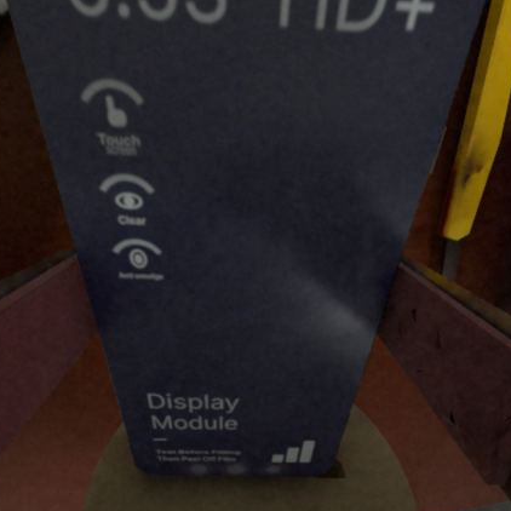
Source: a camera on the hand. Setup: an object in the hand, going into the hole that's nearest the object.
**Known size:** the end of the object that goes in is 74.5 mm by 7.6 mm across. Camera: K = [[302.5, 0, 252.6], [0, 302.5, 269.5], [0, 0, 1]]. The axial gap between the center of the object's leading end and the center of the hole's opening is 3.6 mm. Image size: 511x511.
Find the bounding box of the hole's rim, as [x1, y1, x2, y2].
[159, 453, 343, 478]
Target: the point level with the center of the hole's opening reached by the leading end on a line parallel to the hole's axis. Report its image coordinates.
(234, 472)
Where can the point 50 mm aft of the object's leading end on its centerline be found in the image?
(237, 381)
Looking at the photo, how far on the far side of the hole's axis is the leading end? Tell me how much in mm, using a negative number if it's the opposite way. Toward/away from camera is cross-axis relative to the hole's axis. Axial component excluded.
-4
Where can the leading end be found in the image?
(235, 466)
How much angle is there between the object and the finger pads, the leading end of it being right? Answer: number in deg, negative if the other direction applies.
0
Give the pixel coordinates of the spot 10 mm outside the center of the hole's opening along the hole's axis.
(254, 448)
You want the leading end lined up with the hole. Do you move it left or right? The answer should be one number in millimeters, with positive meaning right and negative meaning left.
7
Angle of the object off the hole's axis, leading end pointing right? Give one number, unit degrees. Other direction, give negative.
0
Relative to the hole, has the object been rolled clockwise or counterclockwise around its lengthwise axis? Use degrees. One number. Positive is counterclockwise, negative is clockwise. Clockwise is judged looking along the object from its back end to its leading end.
1
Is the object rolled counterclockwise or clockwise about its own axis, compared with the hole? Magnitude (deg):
counterclockwise, 1°
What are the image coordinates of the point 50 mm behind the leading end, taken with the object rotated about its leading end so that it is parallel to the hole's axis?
(240, 367)
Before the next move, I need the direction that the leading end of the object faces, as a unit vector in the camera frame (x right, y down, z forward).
[-0.05, 0.86, 0.50]
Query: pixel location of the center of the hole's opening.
(253, 465)
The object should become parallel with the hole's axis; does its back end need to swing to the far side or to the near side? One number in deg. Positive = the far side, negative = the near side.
7
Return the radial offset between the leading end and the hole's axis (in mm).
8 mm
